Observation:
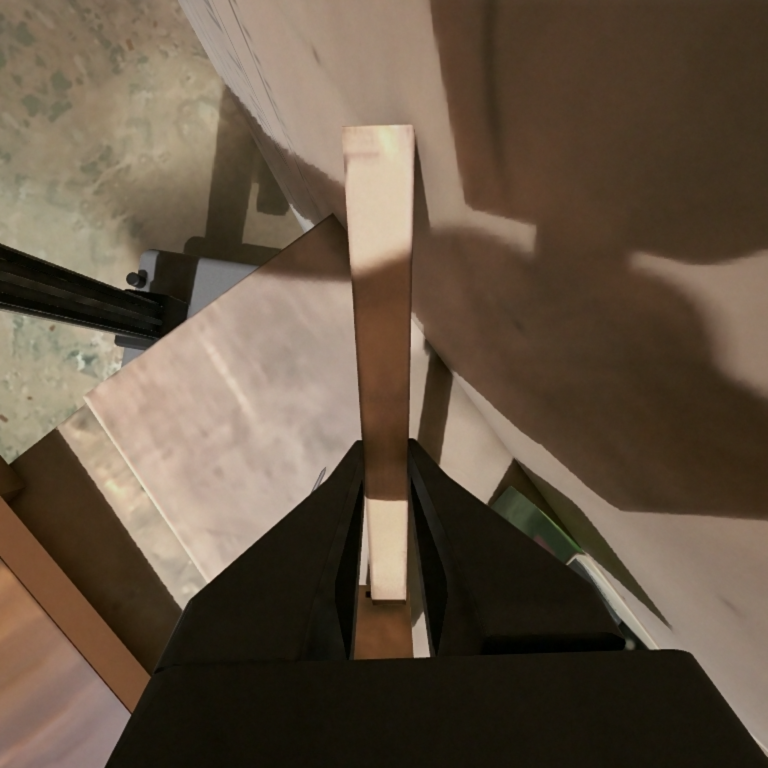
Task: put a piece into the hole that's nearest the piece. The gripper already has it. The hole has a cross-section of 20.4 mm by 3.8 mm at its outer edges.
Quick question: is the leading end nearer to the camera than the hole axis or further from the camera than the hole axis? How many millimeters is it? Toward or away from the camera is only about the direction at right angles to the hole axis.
Nearer, 8.2 mm
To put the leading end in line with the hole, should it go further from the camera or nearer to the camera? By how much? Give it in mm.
Further, 8.2 mm
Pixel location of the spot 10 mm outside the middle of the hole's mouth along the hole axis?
(382, 580)
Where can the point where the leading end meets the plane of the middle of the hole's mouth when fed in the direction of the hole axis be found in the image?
(389, 608)
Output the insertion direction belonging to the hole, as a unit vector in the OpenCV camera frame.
[0.03, 0.97, 0.25]
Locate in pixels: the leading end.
(389, 603)
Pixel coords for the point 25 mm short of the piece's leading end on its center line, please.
(388, 574)
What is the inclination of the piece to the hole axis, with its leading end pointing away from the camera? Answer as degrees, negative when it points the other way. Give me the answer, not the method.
10
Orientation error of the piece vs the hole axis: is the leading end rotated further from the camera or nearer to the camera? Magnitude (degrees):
Further, 10°
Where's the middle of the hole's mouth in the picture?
(382, 594)
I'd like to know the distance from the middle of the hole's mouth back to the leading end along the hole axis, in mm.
3.4 mm
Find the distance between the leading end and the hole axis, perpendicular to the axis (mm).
8.9 mm
